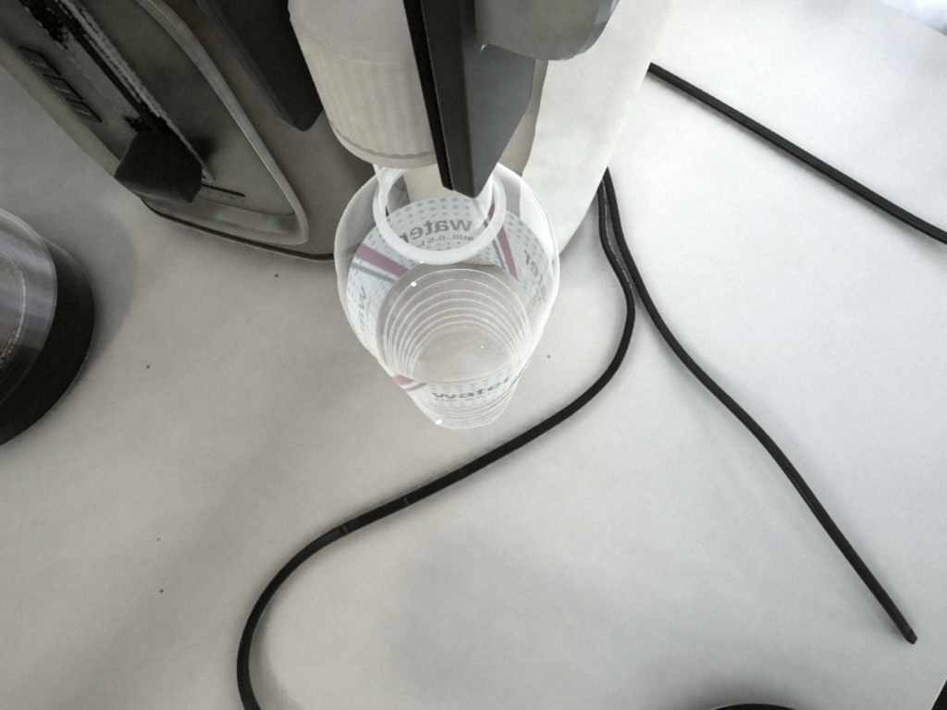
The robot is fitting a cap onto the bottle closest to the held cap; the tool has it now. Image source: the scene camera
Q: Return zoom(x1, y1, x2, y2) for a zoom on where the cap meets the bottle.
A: zoom(250, 0, 560, 310)
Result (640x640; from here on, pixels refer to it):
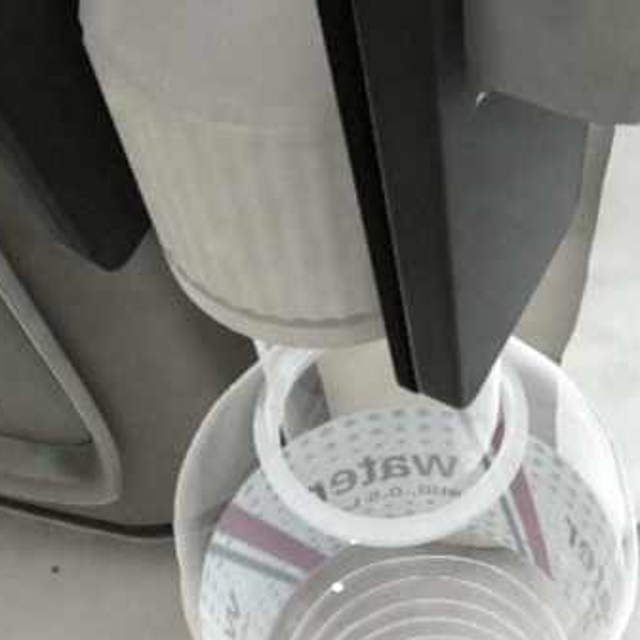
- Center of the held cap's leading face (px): (326, 211)
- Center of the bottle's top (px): (376, 296)
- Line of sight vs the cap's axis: 48 degrees
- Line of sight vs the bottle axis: 43 degrees
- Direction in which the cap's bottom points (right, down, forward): [0.00, 0.29, 0.96]
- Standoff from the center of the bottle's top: 3.7 mm
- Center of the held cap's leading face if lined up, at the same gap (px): (371, 261)
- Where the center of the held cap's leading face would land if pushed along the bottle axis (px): (333, 248)
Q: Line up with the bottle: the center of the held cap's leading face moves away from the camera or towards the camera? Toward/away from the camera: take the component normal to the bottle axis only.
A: Towards
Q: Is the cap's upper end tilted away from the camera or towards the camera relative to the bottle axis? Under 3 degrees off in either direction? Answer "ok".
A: ok
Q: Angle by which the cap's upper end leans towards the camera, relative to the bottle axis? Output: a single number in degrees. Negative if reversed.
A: 0
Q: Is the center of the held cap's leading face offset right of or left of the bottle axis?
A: Left
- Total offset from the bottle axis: 6.5 mm
